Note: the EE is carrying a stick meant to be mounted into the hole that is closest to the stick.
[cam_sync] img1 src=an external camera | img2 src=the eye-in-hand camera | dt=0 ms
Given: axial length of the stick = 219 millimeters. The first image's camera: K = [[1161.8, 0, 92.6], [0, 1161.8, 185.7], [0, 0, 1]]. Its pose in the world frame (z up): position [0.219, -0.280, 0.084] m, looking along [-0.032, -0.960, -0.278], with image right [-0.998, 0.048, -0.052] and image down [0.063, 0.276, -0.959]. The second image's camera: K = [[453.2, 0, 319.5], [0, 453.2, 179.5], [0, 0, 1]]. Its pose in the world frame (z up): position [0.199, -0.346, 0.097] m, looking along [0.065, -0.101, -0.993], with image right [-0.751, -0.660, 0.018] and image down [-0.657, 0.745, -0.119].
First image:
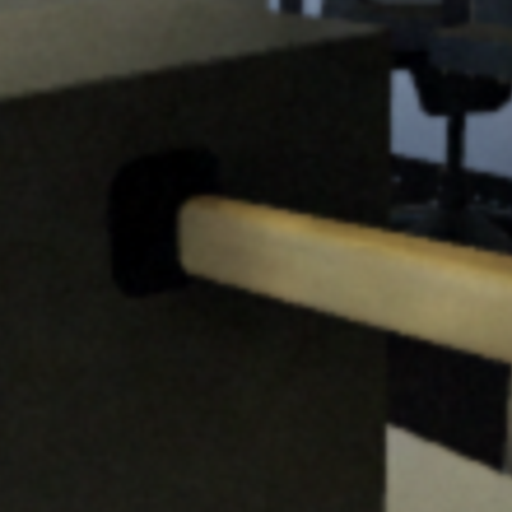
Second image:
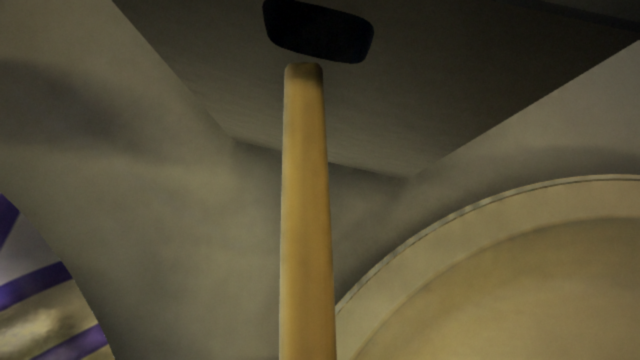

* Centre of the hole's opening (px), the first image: x=167, y=221
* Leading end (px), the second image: x=303, y=71
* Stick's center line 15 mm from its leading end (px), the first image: x=383, y=278
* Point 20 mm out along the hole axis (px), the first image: x=363, y=303
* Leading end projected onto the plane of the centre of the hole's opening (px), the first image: x=162, y=219
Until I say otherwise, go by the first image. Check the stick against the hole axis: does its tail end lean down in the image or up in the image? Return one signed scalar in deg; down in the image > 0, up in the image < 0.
-7
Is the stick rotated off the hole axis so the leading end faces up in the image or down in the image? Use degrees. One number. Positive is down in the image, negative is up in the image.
7
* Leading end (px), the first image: x=193, y=232
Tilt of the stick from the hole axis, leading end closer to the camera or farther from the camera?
Closer
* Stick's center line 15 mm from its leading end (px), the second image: x=306, y=242
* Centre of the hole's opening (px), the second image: x=317, y=34
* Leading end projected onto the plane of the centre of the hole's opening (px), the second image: x=313, y=32
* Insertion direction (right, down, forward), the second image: [0.22, -0.97, 0.12]
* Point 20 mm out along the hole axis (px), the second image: x=264, y=254
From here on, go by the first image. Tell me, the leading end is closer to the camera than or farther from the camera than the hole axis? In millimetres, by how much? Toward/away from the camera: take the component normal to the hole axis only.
0 mm
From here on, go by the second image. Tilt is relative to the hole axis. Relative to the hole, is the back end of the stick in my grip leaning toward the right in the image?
Yes
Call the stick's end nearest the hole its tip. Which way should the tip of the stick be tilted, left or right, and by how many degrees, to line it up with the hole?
Right, 14 degrees
